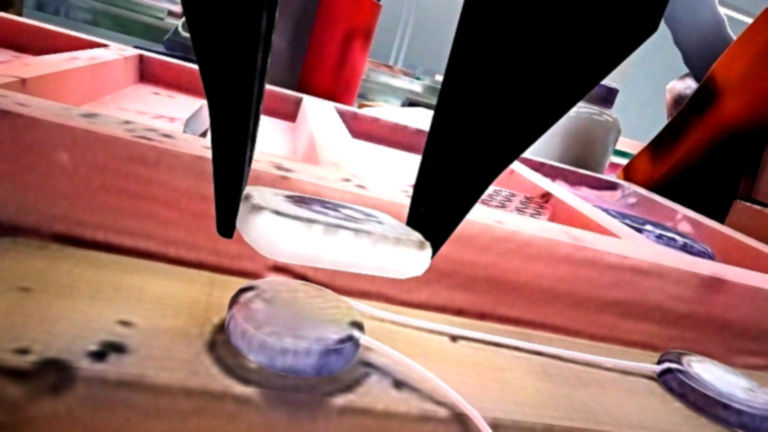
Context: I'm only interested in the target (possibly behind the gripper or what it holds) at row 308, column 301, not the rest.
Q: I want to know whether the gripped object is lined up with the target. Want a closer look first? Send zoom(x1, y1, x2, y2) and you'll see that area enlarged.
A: zoom(170, 102, 500, 432)
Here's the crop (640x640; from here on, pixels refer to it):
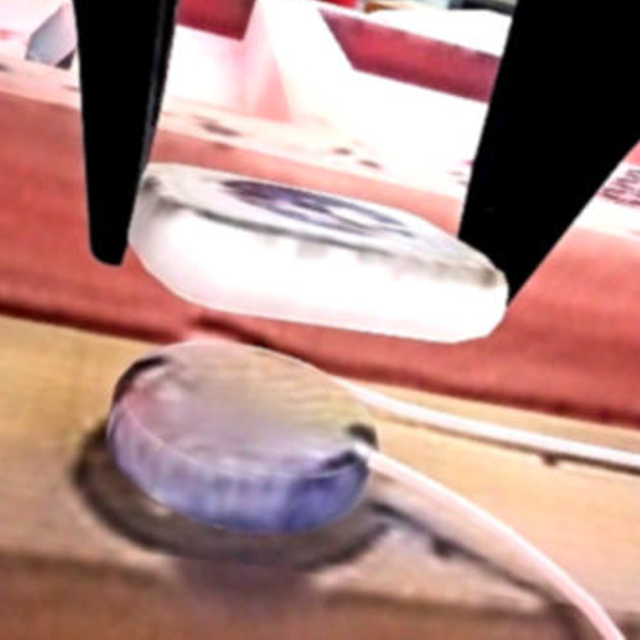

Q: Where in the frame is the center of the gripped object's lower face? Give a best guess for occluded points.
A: (299, 288)

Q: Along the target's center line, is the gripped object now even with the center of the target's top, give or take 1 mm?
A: No

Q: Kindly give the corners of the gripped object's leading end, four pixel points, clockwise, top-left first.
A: (110, 226), (394, 274), (508, 357), (160, 309)

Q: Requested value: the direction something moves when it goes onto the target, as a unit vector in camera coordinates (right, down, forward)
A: [-0.28, 0.92, 0.27]

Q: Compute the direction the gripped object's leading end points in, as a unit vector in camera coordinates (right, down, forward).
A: [-0.26, 0.96, 0.14]

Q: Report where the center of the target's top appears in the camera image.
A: (255, 400)

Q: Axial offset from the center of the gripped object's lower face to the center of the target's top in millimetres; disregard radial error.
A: 16.8 mm

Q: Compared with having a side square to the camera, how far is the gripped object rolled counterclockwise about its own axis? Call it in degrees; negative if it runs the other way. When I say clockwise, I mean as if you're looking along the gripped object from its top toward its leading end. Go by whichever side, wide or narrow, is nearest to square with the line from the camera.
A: +21

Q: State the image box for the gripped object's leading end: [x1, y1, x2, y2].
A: [110, 226, 508, 357]

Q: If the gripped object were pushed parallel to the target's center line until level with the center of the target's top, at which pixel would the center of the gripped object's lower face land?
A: (268, 403)

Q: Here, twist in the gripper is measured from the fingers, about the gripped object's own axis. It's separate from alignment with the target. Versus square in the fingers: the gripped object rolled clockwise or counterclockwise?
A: Counterclockwise

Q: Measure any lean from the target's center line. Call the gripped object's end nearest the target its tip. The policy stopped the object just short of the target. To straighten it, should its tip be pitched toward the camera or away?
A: Its tip should be pitched away from the camera.
